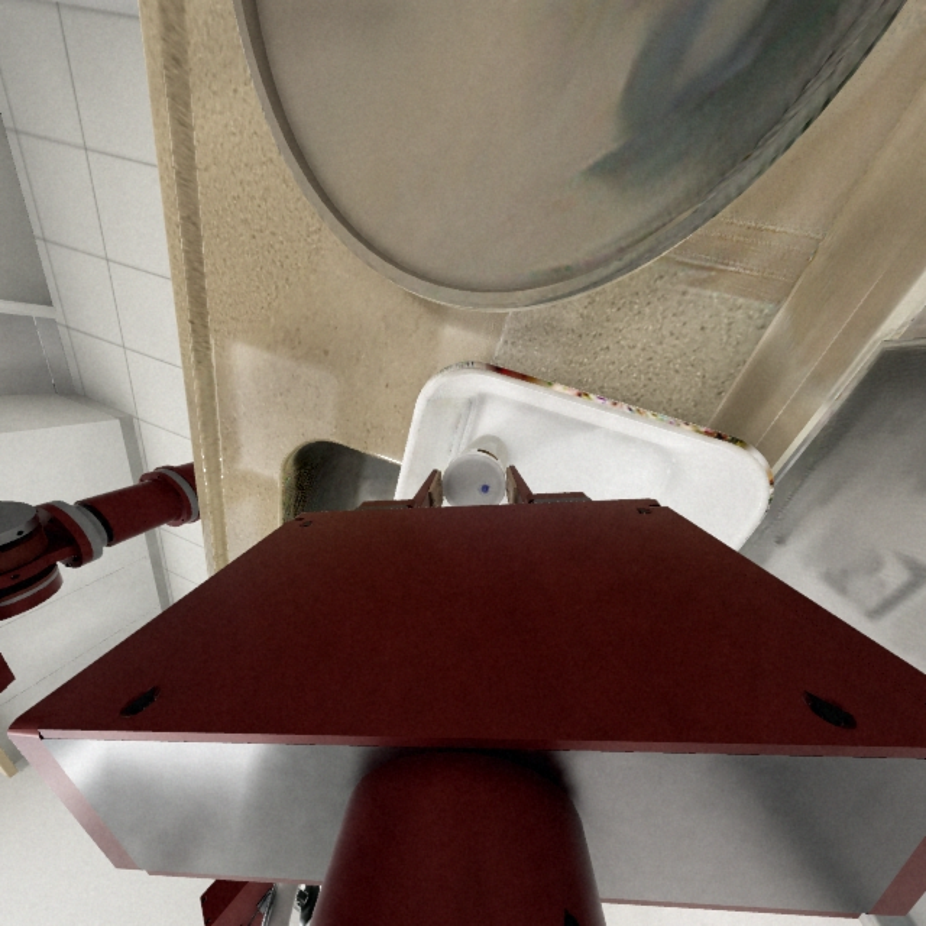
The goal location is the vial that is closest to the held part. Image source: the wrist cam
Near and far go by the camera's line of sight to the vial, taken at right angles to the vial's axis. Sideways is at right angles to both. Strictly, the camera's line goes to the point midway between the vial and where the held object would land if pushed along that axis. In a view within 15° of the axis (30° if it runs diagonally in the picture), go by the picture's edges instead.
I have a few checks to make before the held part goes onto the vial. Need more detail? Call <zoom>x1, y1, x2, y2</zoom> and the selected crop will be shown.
<zoom>390, 400, 540, 550</zoom>
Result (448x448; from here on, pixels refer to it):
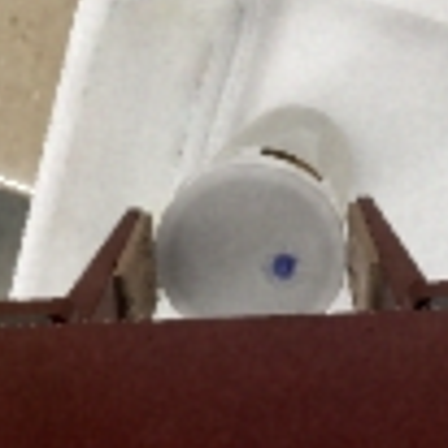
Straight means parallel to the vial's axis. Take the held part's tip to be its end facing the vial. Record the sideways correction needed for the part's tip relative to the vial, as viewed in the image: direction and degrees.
Right, 7°
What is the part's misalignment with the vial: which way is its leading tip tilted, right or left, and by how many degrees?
Left, 7 degrees
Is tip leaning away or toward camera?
away
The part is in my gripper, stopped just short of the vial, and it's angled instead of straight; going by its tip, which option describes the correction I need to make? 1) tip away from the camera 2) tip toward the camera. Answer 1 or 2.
2
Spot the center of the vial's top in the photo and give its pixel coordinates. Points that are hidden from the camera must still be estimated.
[263, 219]
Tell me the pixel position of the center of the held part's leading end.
[250, 245]
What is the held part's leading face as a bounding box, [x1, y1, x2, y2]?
[157, 154, 345, 331]
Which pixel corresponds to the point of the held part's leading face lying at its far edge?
[212, 323]
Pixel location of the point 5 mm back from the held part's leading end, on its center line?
[250, 252]
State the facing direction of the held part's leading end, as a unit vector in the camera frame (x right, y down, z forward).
[0.06, -0.25, 0.97]
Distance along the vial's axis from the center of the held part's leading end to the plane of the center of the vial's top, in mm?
Unclear from this far: roughly 1 to 22 mm. A closer look would settle it.
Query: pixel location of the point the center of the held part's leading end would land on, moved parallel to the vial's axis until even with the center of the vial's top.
[264, 219]
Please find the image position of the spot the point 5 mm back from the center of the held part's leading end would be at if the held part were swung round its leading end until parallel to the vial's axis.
[246, 253]
